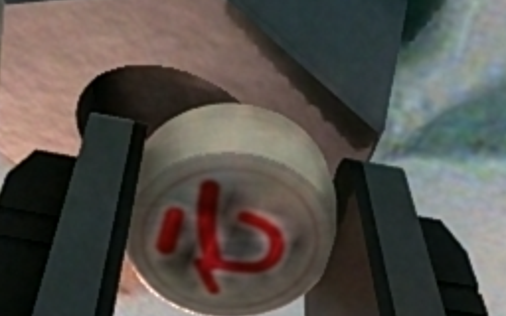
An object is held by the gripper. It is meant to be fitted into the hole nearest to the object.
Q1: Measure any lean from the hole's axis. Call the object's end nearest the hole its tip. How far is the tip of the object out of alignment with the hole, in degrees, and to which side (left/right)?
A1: 10 degrees, left

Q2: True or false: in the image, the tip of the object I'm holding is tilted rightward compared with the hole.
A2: False

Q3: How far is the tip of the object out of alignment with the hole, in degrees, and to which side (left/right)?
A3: 10 degrees, left

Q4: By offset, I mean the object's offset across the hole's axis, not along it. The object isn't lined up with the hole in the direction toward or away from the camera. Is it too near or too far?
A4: Too near

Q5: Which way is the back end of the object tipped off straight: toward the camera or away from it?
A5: The back end is tipped toward the camera.

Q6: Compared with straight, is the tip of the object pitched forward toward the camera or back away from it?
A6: The tip is pitched back away from the camera.

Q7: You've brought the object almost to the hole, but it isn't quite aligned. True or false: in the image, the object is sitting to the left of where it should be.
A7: False

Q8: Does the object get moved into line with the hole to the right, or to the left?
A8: left

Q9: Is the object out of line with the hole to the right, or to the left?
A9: right
